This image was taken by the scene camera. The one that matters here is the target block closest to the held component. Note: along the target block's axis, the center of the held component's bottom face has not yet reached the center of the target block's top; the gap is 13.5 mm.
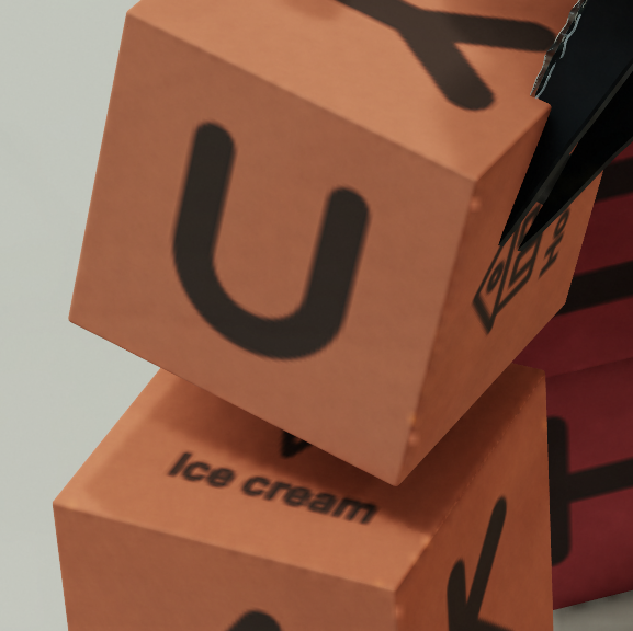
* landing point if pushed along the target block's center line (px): (327, 394)
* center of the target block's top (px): (302, 434)
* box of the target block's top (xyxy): [47, 291, 548, 591]

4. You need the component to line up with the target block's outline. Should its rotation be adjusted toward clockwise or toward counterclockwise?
It should be adjusted toward counterclockwise.

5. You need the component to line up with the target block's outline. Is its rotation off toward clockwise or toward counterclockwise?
It's off toward clockwise.

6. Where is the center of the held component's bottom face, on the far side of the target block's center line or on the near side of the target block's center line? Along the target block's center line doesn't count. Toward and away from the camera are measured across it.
far side

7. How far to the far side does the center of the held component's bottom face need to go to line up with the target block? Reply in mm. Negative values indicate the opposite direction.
-8.3
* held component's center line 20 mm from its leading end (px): (350, 193)

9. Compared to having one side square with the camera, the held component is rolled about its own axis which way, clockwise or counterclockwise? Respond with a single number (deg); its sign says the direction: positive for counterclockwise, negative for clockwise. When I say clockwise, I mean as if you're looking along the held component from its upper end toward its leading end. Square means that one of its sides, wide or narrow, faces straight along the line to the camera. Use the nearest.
-21
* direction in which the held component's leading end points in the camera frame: [-0.20, 0.77, 0.61]

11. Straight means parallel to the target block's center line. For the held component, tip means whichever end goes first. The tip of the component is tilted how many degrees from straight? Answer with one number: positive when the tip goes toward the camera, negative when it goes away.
-3°
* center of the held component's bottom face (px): (321, 312)

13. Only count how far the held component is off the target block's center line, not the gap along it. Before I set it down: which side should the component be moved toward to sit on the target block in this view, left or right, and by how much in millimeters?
Left, 3.6 millimeters
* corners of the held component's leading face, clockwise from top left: (65, 321), (253, 152), (565, 304), (396, 489)
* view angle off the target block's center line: 52°

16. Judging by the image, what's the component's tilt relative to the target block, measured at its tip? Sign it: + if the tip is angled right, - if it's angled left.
-14°

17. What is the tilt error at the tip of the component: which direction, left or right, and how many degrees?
Left, 14°
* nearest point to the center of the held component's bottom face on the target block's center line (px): (296, 352)
